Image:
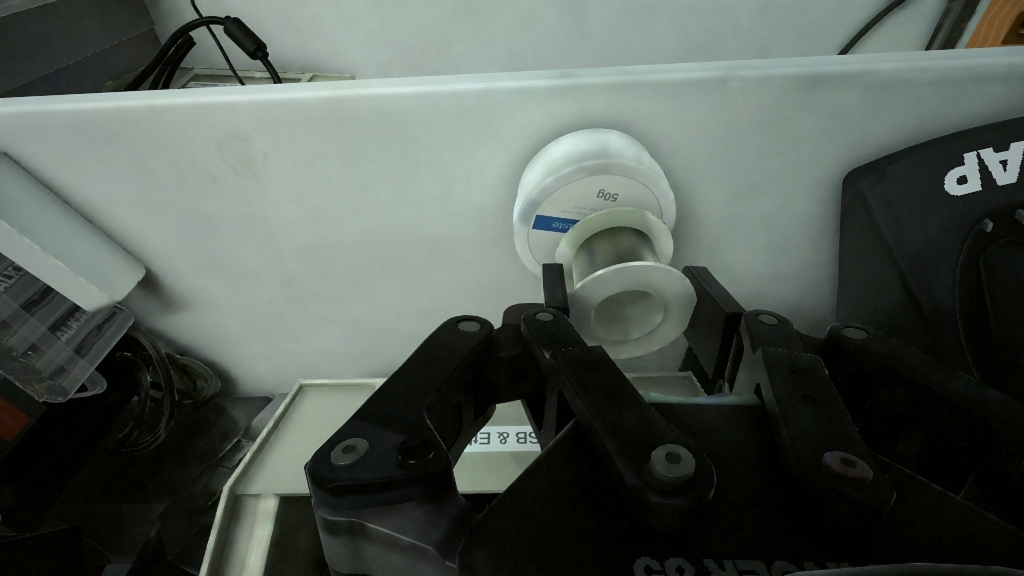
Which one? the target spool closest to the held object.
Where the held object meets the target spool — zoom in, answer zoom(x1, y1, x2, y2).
zoom(430, 60, 800, 430)
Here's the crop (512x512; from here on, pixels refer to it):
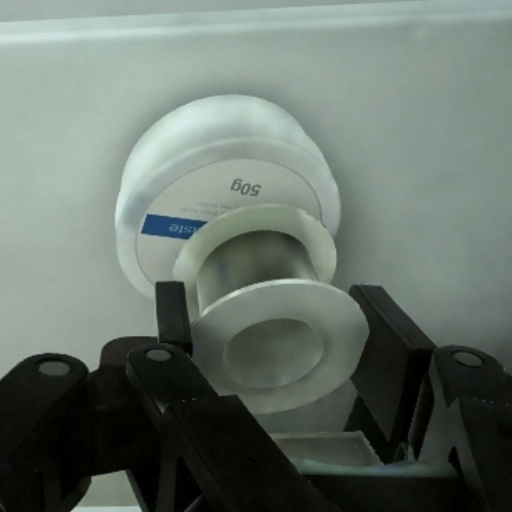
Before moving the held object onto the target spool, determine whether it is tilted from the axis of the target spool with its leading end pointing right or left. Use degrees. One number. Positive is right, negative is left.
1
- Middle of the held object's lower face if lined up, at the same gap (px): (227, 242)
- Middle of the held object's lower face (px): (252, 271)
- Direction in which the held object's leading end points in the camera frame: [0.02, -0.67, 0.74]
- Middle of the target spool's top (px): (226, 238)
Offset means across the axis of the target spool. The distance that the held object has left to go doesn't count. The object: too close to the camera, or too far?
Too far
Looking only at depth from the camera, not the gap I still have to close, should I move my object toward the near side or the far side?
Toward the near side.
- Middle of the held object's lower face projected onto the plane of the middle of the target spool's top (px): (251, 267)
